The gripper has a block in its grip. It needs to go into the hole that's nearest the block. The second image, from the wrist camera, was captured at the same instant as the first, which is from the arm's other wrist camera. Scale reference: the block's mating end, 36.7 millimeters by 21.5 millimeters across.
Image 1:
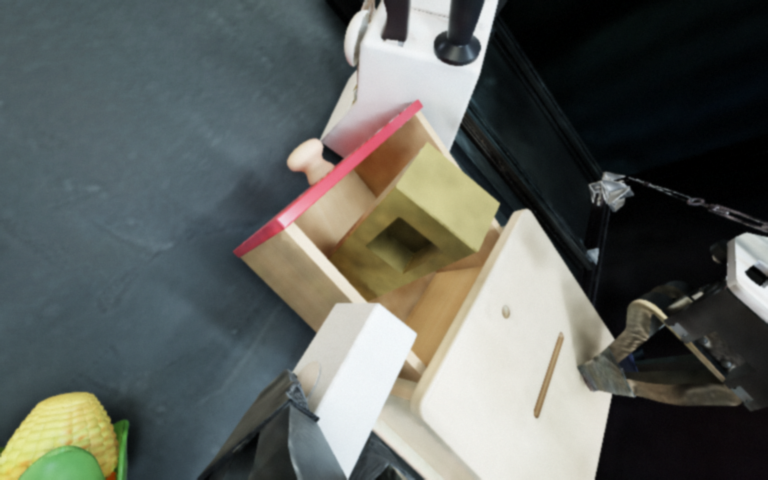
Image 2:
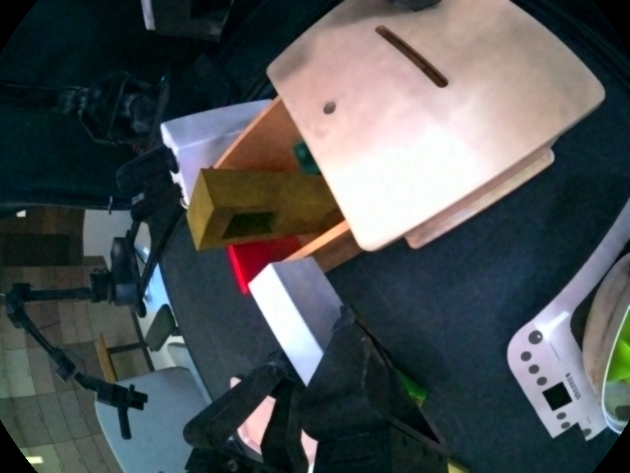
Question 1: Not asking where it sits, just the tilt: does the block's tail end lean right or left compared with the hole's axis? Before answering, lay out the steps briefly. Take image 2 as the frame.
Leading end at (281, 269)
30 mm back along its center line: (310, 317)
If it were straight, that would be at (307, 319)
The difference has a component of 3.3 px right
At about 1.93 px/mm, that's 3.3 / 1.93 = 1.7 mm
Its tail end leans asin(1.7 / 30) = 3° that way, so its leading end points left
Answer: Right
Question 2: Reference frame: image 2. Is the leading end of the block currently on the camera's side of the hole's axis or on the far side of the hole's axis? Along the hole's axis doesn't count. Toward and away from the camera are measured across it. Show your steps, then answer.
Image 2: leading end at (281, 269), hole at (255, 224)
Image 1: leading end at (373, 316), hole at (400, 248)
Let g be the gap along the axis, d the offset away from image 2's camera, and s the offset to the right in image 2
s ≈ 2.1 mm
In image 2 it looks 27.9 mm out along the axis: 0.88 g + 0.47 d = 27.9
In image 1 it looks 5.1 mm across the axis (right is positive): -0.91 d + 0.42 s = 5.1
Solving: g = 34.2 mm, d = -4.6 mm
Answer: Camera's side
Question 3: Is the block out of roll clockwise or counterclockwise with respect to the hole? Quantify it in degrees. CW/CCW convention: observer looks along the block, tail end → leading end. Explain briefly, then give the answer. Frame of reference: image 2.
Across its leading end, its midline runs from (270, 279) to (293, 258)
Matched to the hole, that would run from (273, 279) to (290, 259)
So it's rolled about 12° clockwise
Answer: 12° clockwise
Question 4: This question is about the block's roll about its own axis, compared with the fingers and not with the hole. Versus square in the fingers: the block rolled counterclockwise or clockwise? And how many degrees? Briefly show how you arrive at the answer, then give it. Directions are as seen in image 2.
Across its leading end, its midline runs from (270, 279) to (293, 258)
Square in the fingers, that would run from (268, 280) to (295, 258)
So it's rolled about 9° counterclockwise
Answer: 9° counterclockwise
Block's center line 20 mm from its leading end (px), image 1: (348, 361)
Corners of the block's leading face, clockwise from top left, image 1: (335, 302), (378, 301), (419, 334), (370, 328)
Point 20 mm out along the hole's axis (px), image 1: (379, 283)
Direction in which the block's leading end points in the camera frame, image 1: [0.47, -0.76, 0.45]
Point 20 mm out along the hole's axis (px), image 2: (268, 252)
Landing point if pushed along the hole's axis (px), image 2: (257, 219)
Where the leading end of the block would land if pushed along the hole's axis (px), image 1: (410, 254)
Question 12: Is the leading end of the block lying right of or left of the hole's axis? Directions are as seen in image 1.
Right
